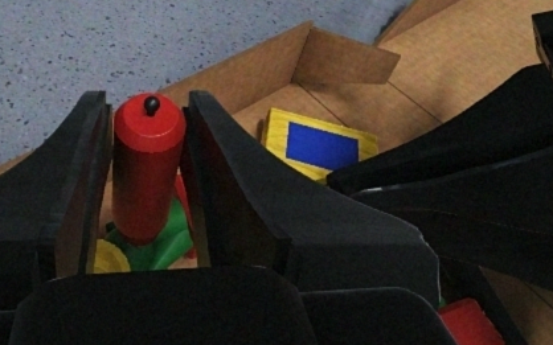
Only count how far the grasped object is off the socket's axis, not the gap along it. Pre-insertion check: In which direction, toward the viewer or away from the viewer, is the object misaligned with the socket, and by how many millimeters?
Away from the viewer, 7.7 mm
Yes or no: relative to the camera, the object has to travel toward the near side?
Yes
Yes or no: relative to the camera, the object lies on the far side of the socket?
Yes
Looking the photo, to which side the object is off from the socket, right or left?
Right
